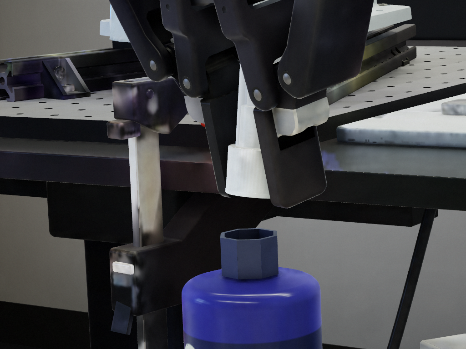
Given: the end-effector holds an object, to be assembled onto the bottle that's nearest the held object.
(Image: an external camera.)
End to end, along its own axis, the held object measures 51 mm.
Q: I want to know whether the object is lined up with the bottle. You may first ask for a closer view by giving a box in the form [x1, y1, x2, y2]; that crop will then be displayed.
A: [180, 130, 340, 290]
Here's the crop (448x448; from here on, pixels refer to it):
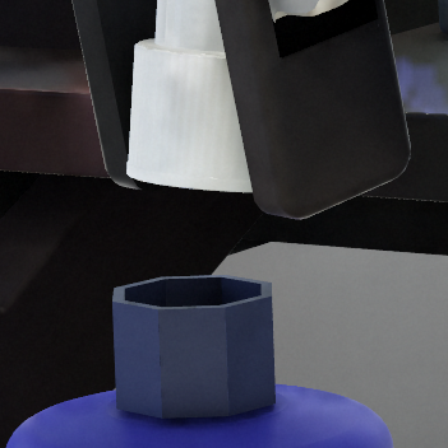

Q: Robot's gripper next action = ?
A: Swing the object's tail end 5 degrees left and 4 degrees to the near side, pivoting on its leading end. Move the object 6 mm left and 3 mm to the far side. Then slide it straight on.
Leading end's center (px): (234,179)
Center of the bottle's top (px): (192,291)
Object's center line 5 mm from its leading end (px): (236,141)
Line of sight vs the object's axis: 83 degrees
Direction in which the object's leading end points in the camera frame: [-0.05, 0.99, 0.10]
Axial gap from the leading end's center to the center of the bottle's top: 15 mm
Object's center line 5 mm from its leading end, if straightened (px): (233,141)
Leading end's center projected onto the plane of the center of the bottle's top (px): (238,295)
